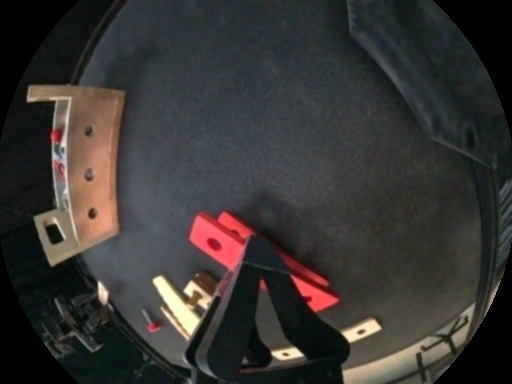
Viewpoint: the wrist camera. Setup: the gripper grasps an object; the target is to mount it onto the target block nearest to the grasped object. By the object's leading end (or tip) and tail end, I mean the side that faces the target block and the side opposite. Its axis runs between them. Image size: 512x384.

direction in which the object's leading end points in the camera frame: [0.34, -0.43, 0.83]
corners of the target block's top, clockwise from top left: (223, 209), (330, 283), (308, 301), (209, 234)
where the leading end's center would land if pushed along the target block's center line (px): (273, 248)
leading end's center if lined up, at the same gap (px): (259, 281)
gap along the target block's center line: 27.0 mm

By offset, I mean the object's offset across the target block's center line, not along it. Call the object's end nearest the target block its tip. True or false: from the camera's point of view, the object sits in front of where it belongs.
True

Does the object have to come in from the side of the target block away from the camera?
No

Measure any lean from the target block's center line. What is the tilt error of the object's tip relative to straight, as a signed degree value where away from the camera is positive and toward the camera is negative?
-13°
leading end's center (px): (265, 268)
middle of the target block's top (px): (268, 261)
